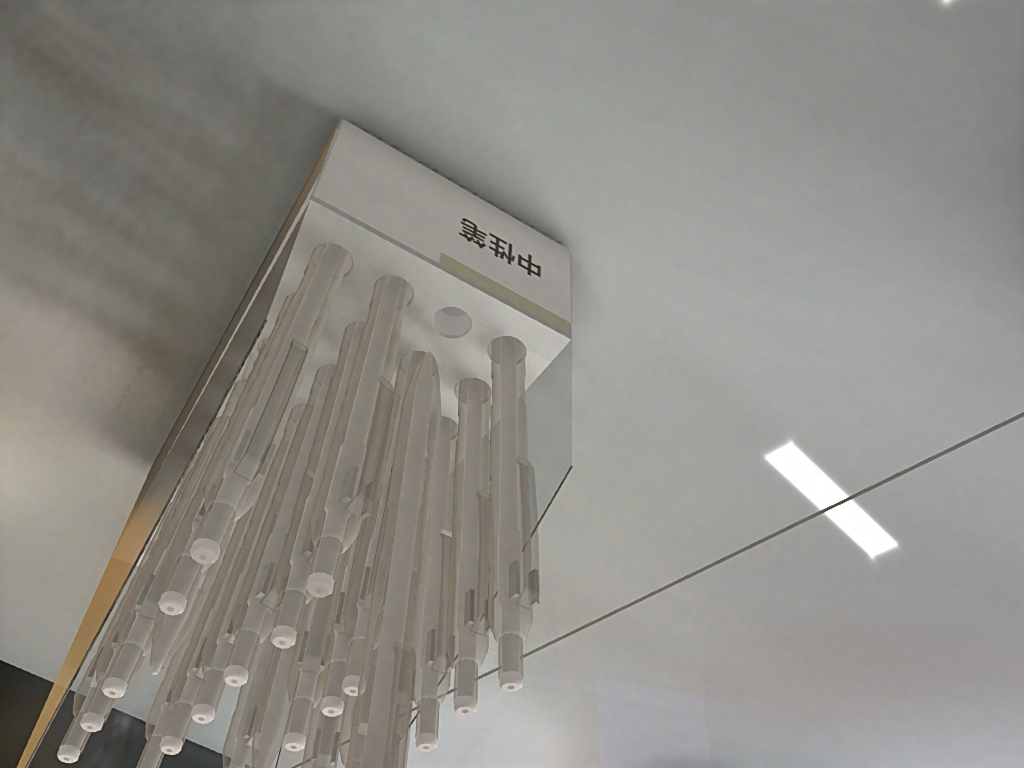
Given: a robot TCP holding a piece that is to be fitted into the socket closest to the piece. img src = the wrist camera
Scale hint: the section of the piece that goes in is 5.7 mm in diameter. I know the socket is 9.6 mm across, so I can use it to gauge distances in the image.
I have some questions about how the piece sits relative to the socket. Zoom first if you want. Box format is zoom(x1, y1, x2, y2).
zoom(330, 270, 550, 490)
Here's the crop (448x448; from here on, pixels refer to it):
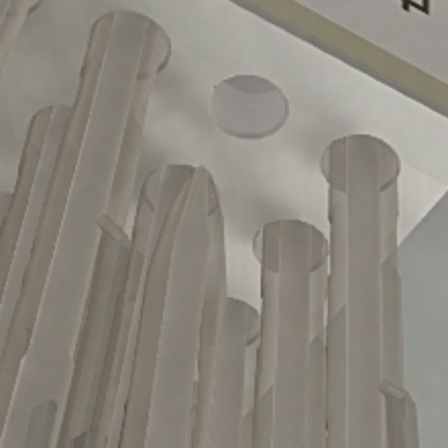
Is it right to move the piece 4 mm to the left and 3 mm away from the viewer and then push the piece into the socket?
Not yet. That move goes the wrong way. Move the piece 4 mm to the right and 3 mm away from the viewer. Then push it straight in.
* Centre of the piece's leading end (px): [201, 165]
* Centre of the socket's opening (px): [247, 107]
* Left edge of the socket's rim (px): [210, 101]
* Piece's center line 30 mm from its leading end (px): [178, 344]
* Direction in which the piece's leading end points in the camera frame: [0.01, -0.67, 0.75]
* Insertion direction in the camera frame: [0.04, -0.67, 0.74]
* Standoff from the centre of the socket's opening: 17 mm
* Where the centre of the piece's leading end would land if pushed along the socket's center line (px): [215, 81]
